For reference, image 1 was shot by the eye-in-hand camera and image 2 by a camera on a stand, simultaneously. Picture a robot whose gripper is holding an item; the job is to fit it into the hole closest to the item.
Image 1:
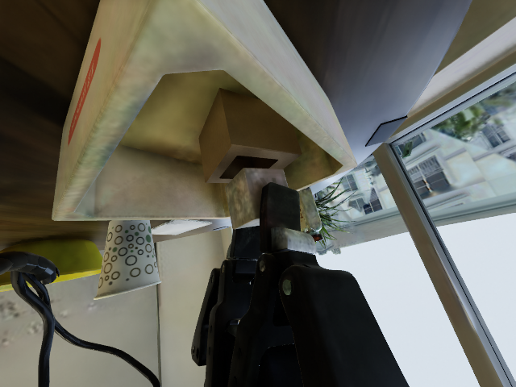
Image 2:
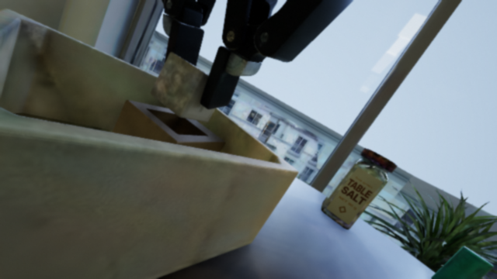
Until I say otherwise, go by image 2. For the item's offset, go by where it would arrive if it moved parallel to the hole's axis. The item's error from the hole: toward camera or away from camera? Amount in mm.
Away from camera, 2.4 mm.
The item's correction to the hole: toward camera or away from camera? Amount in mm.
Toward camera, 2.4 mm.
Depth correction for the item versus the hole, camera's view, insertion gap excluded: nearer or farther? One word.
nearer
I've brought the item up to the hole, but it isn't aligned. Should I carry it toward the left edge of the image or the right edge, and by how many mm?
The right edge, 3.4 mm
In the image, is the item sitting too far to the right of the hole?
No
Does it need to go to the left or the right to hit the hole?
right
